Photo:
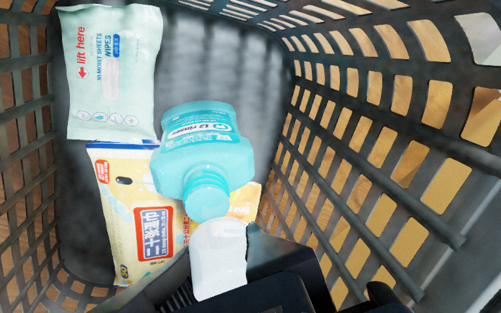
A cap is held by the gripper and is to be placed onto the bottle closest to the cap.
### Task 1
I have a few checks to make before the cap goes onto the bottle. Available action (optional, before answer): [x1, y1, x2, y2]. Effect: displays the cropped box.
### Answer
[130, 170, 270, 310]
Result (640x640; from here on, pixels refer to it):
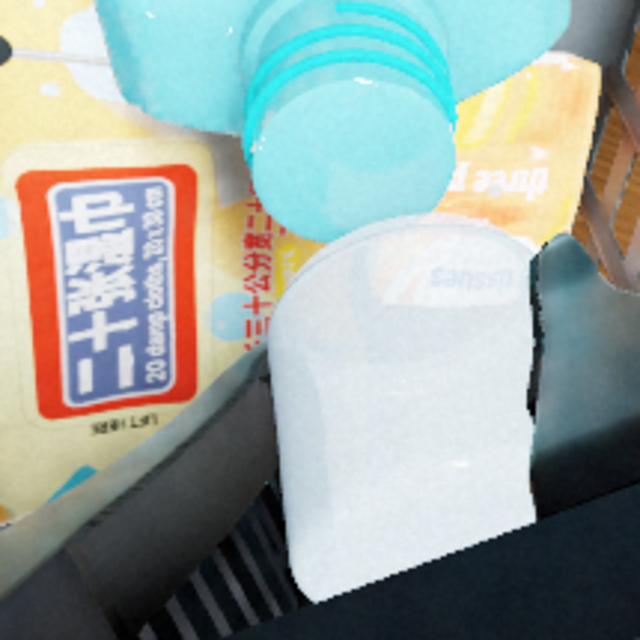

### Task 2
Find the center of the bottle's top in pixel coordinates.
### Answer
(356, 170)

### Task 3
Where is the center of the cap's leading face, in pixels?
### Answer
(407, 293)

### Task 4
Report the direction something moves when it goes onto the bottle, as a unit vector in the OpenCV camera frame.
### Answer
[-0.19, -0.44, 0.88]

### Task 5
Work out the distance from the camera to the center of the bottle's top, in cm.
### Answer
16.4 cm

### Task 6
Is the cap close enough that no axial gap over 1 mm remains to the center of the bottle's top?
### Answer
No

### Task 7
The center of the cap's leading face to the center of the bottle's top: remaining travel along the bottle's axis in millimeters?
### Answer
14 mm

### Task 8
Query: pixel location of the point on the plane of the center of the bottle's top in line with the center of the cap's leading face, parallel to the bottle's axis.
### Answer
(398, 222)

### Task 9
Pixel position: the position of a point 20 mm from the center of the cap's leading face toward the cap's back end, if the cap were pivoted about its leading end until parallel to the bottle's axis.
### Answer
(424, 421)

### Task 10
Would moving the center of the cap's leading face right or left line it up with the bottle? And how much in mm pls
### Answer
Left, 5 mm

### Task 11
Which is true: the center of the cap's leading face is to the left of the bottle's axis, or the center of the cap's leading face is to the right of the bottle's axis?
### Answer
Right

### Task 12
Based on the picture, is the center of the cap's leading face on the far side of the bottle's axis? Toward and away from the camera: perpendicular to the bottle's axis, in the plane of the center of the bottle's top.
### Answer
Yes

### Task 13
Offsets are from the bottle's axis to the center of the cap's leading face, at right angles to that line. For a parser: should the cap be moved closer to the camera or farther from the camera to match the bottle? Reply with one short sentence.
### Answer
It should be moved closer to the camera.

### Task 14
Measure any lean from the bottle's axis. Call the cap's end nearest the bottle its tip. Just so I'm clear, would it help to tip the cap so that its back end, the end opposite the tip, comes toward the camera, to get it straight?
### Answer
Yes

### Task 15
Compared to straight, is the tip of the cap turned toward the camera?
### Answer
Yes

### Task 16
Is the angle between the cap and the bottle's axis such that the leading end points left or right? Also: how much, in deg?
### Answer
Left, 2.5 deg

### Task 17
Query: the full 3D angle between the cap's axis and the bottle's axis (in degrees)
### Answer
12.7 deg
